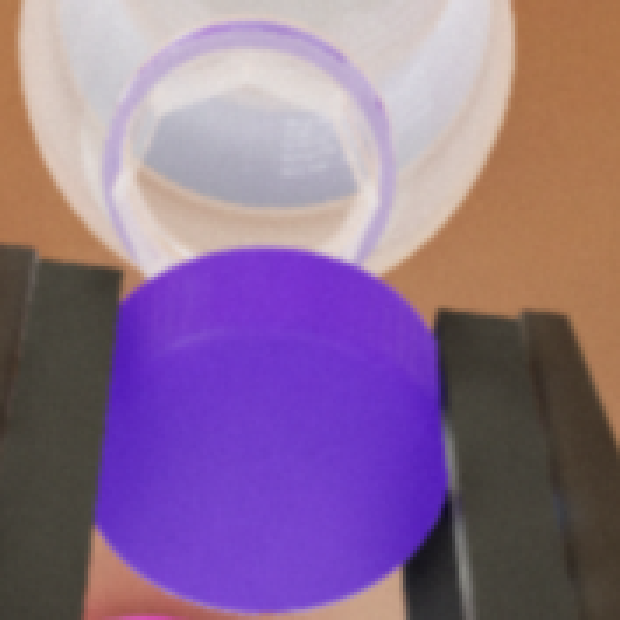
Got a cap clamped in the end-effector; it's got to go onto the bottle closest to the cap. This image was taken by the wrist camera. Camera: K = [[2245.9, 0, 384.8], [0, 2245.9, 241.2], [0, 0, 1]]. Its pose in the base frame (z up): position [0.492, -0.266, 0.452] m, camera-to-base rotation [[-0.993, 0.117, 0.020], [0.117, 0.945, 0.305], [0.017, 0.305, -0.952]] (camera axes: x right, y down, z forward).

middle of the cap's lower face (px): (266, 398)
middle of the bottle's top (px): (245, 199)
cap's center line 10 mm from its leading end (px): (264, 468)
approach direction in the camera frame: [-0.02, -0.31, 0.95]
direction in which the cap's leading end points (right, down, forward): [-0.03, -0.54, 0.84]
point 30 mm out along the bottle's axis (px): (231, 295)
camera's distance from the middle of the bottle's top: 23.1 cm
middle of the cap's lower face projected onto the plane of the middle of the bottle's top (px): (277, 277)
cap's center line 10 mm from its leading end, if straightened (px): (262, 441)
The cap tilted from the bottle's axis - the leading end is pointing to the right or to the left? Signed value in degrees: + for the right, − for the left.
-3
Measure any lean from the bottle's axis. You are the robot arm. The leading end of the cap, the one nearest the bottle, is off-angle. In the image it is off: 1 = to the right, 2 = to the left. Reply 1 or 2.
2
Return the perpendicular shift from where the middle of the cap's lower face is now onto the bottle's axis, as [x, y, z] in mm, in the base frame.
[2.1, -8.7, 0.0]
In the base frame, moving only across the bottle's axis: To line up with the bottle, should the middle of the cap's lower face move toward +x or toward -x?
+x
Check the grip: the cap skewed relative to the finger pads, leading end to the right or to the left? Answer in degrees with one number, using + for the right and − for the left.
0
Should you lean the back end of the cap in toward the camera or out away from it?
toward
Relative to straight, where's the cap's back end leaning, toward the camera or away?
It's leaning away from the camera.
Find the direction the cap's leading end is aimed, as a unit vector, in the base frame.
[-0.02, -0.26, -0.97]
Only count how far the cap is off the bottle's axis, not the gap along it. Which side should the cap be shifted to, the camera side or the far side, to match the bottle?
The camera side, 8.0 mm.
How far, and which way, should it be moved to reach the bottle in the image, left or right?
4.2 mm left
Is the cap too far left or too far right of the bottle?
right
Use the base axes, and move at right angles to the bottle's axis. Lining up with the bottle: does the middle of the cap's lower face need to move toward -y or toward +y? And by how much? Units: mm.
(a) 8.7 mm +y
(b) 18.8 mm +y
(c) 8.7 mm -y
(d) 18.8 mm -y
c
